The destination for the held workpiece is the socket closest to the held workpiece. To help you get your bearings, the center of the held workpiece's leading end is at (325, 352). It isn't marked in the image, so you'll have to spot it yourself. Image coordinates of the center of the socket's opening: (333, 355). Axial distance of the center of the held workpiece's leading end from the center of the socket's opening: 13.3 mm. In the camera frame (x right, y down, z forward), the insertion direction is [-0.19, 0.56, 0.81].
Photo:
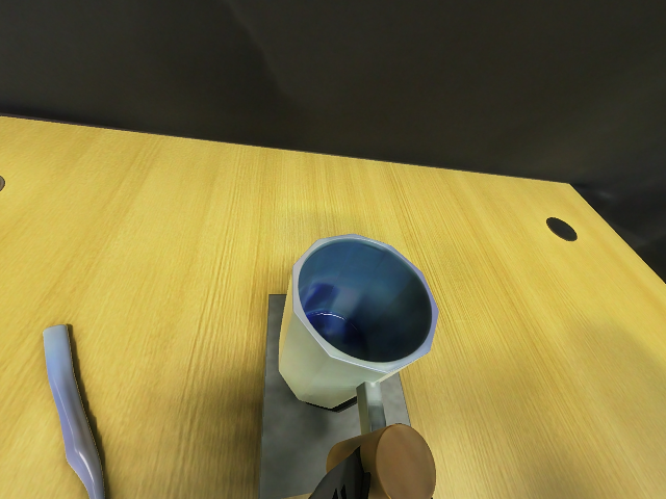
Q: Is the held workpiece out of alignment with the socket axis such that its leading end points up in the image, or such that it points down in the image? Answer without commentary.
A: down
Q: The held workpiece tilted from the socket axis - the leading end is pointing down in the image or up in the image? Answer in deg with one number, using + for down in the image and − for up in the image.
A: 7
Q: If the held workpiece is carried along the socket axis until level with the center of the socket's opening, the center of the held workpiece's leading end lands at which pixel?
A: (323, 355)
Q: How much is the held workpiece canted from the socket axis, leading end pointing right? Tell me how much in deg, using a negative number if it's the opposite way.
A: -3
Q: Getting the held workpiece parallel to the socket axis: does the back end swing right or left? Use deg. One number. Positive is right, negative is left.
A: -3
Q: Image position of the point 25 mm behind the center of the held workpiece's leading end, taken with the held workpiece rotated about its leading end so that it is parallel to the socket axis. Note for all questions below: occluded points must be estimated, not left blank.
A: (330, 345)
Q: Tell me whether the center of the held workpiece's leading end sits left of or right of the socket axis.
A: left
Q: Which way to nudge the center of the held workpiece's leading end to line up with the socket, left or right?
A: right
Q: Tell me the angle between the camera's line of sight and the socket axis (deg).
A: 15
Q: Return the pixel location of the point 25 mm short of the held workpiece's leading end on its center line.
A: (332, 341)
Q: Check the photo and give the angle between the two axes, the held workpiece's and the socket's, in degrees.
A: 7
